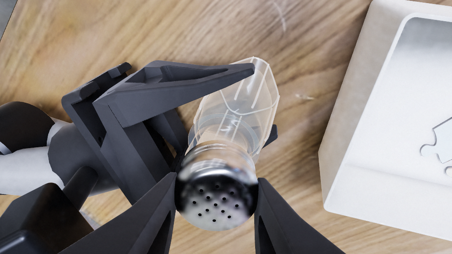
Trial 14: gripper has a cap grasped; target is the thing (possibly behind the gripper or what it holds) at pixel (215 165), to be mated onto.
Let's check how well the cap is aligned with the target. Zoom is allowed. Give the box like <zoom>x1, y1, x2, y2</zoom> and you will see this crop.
<zoom>170, 110, 300, 240</zoom>
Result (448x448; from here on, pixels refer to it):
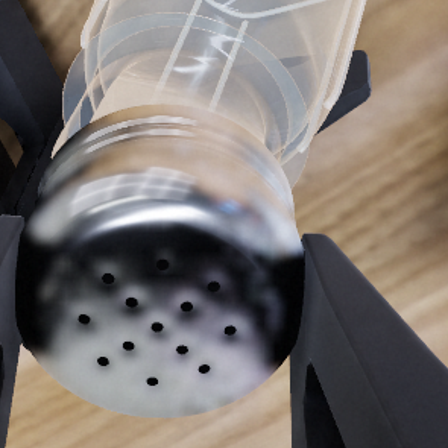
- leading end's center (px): x=164, y=218
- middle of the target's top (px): x=156, y=192
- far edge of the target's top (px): x=126, y=267
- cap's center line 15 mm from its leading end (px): x=160, y=291
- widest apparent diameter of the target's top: 225 px
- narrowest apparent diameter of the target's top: 169 px
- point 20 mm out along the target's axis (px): x=112, y=297
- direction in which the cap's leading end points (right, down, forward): [0.01, -0.41, 0.91]
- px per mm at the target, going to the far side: 5.7
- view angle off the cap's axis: 34 deg
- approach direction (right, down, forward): [0.22, -0.50, 0.84]
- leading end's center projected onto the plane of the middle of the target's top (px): x=174, y=194
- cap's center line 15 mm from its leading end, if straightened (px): x=133, y=300

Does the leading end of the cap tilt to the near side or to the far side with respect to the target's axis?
far side

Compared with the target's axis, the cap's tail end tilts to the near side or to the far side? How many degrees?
near side, 10 deg

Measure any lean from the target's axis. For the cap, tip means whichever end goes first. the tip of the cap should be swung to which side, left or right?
right

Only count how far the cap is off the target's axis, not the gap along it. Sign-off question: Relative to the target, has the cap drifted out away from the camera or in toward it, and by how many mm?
In toward the camera, 0.9 mm
